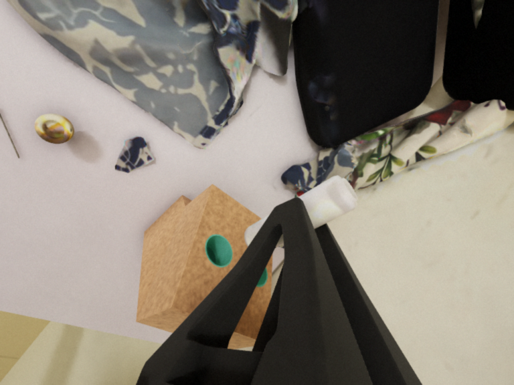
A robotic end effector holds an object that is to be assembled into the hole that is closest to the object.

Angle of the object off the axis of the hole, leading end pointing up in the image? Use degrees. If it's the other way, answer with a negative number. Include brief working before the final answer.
Leading end at [252, 241]
50 mm back along its center line: [333, 198]
If it were straight, that would be at [333, 200]
The difference has a component of 2.2 px up in the image
At about 2.37 px/mm, that's 2.2 / 2.37 = 0.9 mm
Its tail end leans asin(0.9 / 50) = 1° that way, so its leading end points down in the image
Answer: -1

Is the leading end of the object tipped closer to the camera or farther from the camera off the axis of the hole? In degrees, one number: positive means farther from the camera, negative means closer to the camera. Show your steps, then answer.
If it were straight, the object would be seen about 50° from end-on
It's seen about 52° from end-on
Its tail end leans 52 - 50 = 2° farther from the camera, so its leading end points closer to the camera
Answer: -2

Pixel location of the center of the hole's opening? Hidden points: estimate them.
[219, 250]

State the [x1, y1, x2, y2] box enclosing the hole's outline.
[206, 235, 231, 265]

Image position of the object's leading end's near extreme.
[244, 246]

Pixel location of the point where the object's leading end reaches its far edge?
[259, 238]

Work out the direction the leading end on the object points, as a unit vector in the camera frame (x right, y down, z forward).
[-0.71, 0.49, 0.51]

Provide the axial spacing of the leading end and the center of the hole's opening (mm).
26.8 mm

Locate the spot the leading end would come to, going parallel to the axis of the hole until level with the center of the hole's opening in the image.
[222, 257]

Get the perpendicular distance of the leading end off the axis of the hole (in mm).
4.6 mm
